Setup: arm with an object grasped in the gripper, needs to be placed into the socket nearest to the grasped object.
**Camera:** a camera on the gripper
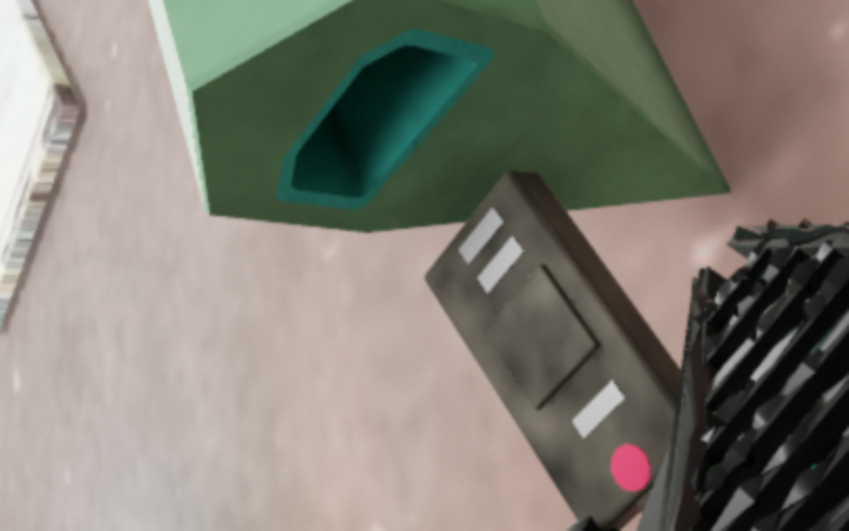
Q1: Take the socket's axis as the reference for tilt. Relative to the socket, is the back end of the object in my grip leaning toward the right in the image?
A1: Yes
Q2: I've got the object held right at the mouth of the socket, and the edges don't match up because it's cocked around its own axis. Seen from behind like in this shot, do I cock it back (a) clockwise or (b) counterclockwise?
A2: b
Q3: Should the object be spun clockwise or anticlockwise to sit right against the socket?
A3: anticlockwise
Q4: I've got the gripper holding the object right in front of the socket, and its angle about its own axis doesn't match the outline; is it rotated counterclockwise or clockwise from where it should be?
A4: It's rotated 2° clockwise from where it should be.
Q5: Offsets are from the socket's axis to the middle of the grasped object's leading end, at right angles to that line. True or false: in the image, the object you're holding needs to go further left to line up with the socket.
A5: True
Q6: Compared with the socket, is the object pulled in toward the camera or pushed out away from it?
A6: Pushed out
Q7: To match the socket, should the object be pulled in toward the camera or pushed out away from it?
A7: Pulled in
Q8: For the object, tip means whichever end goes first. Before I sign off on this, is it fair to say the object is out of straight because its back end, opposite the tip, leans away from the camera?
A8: Yes
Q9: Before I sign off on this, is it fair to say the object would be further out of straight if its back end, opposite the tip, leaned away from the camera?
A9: Yes
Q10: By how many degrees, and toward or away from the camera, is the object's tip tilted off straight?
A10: 2 degrees, toward the camera.
